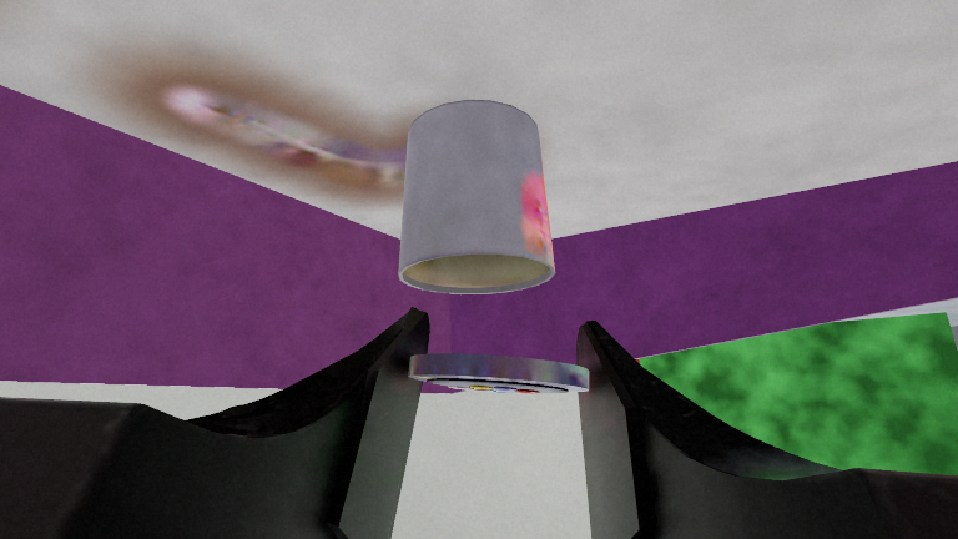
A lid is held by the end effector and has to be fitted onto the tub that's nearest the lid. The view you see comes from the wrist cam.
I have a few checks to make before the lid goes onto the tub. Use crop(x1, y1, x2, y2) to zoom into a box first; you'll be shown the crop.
crop(370, 190, 630, 450)
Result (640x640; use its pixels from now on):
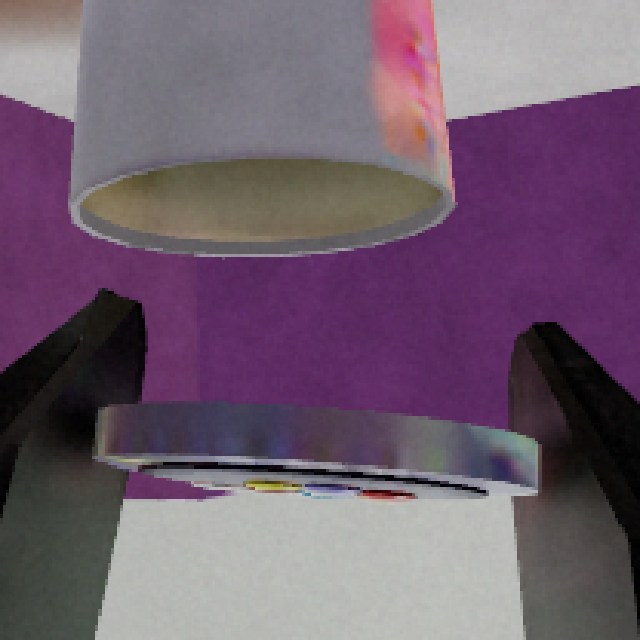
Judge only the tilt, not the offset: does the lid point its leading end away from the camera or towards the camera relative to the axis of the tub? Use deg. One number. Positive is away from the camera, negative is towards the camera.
0
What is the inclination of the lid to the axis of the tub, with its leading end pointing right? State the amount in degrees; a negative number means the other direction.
6
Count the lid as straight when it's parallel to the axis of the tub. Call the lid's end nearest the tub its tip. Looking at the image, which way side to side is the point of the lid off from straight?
Right
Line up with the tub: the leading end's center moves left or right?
Left
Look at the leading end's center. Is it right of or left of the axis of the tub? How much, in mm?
Right, 5.1 mm
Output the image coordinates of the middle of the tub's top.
[262, 214]
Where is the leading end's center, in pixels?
[315, 432]
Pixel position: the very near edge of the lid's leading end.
[319, 407]
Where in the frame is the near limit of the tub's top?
[259, 179]
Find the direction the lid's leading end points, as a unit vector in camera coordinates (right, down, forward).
[0.07, -0.96, 0.28]
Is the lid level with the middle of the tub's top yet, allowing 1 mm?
No
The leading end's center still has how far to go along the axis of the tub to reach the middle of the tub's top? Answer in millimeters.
24.8 mm
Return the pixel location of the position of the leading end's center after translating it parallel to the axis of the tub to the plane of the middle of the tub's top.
[307, 213]
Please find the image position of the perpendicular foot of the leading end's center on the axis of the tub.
[268, 433]
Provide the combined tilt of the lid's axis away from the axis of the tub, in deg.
6°
